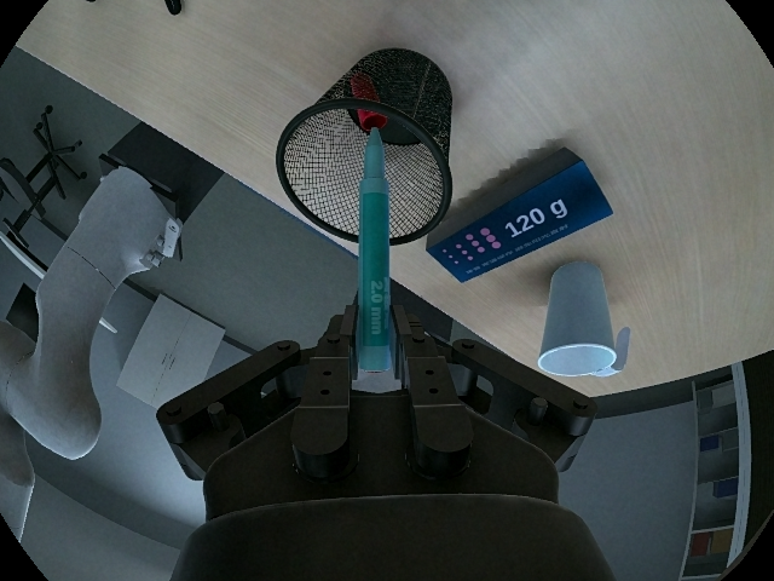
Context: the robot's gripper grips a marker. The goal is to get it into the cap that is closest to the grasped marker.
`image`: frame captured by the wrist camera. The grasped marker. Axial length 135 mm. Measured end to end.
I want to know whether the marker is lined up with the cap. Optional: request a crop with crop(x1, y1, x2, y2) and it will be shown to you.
crop(300, 80, 430, 210)
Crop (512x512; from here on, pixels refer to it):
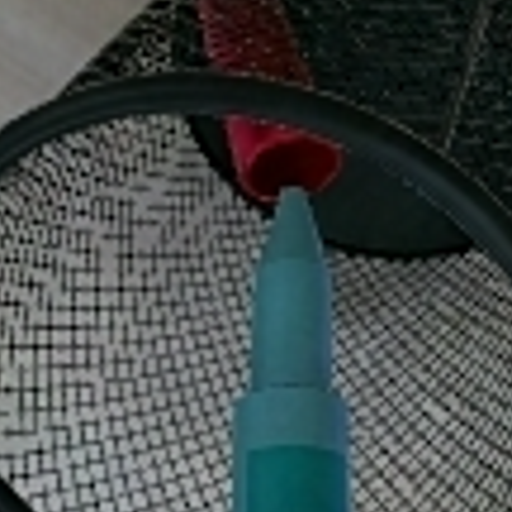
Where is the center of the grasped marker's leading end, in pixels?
(293, 190)
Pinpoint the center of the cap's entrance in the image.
(291, 169)
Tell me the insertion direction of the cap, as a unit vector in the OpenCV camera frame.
[-0.25, -0.96, 0.14]
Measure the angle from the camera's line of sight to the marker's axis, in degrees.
58.2°
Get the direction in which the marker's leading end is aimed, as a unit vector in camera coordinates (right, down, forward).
[-0.01, -1.00, 0.03]
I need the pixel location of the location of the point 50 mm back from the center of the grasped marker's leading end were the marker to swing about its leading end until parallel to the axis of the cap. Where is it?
(382, 481)
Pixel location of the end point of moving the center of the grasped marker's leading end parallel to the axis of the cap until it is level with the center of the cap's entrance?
(276, 137)
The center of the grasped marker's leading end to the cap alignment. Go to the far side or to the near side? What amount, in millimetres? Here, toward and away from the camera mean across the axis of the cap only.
Far side, 9 mm
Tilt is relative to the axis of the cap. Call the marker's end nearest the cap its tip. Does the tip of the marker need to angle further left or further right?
Further left
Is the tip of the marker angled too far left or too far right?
Too far right
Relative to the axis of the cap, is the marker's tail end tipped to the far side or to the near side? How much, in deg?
Far side, 4.7°
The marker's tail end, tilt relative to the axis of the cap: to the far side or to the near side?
Far side
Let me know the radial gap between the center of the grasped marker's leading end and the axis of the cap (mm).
9 mm
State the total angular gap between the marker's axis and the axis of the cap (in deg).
15.6°
